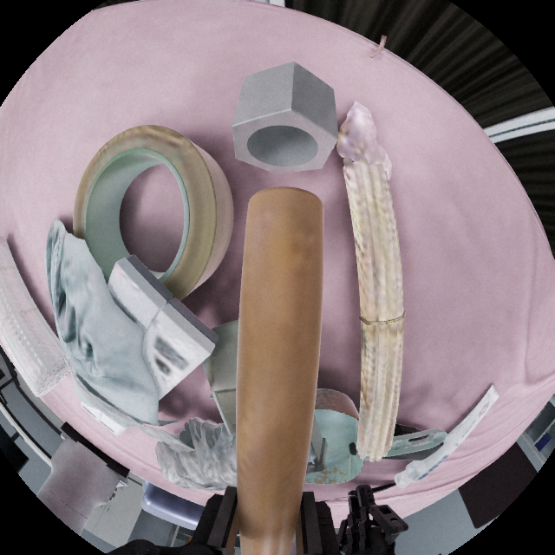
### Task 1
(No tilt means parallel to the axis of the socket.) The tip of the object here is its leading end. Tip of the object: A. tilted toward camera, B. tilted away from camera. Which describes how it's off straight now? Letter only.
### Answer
B

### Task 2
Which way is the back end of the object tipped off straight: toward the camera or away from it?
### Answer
The back end is tipped toward the camera.

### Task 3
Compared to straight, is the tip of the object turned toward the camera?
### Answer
No

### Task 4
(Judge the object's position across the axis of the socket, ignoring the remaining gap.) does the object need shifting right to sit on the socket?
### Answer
no

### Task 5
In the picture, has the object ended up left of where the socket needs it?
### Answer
No

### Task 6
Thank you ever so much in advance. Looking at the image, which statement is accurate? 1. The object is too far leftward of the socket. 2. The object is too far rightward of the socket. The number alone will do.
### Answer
2

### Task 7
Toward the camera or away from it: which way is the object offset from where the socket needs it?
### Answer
Away
